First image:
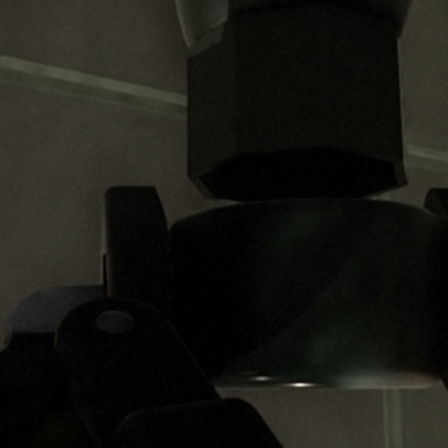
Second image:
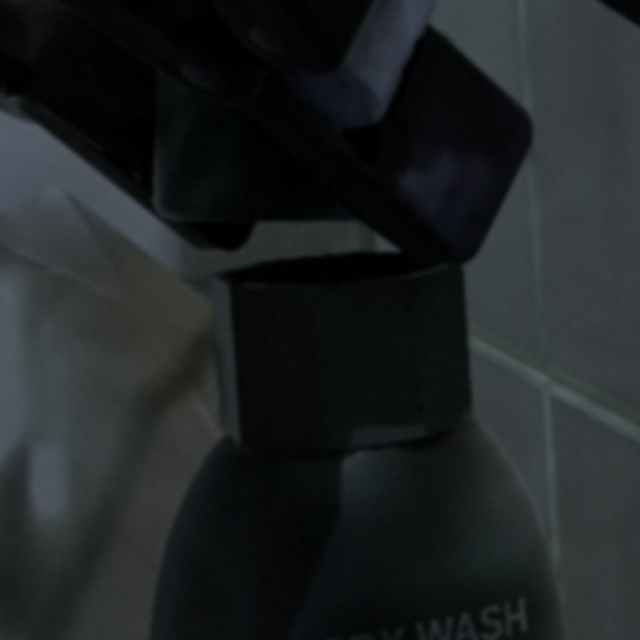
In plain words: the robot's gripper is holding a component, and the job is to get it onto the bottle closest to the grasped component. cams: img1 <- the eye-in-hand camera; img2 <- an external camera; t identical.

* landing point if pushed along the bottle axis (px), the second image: (306, 273)
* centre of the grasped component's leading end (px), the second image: (302, 221)
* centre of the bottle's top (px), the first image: (299, 181)
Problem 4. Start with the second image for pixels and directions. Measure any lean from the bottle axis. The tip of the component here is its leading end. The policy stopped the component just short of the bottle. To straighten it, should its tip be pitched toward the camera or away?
Its tip should be pitched away from the camera.
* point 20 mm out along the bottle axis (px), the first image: (304, 321)
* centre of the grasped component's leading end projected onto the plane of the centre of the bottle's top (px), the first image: (299, 169)
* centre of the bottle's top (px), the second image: (334, 267)
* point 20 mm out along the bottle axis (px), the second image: (323, 106)
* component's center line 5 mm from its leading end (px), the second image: (303, 180)
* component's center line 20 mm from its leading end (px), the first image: (304, 363)
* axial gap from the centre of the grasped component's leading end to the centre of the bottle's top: 6.5 mm
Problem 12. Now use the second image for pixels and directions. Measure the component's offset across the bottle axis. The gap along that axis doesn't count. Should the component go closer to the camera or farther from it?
Farther
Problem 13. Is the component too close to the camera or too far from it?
Too close
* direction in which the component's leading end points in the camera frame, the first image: [0.00, -0.99, 0.11]
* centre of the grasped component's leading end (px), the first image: (300, 215)
